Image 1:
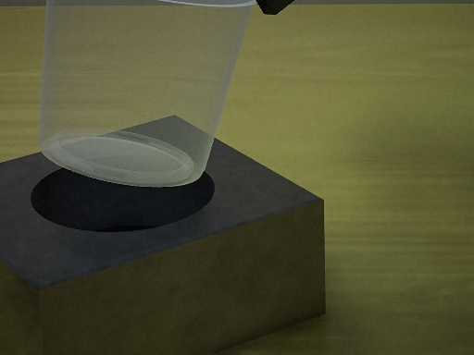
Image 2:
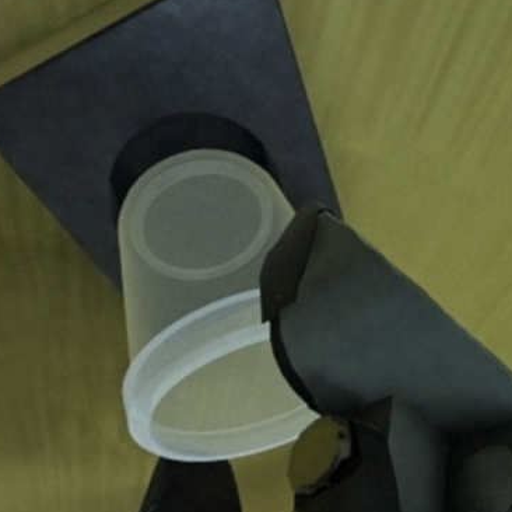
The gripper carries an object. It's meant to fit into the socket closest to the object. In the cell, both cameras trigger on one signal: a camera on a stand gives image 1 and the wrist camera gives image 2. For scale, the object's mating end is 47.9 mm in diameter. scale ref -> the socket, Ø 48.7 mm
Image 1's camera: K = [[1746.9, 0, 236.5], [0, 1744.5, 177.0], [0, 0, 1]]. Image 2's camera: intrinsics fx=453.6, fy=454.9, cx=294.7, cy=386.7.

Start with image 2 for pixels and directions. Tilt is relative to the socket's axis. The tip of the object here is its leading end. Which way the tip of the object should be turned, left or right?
It should be turned to the right.

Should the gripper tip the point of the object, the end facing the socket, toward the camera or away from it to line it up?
Away from it
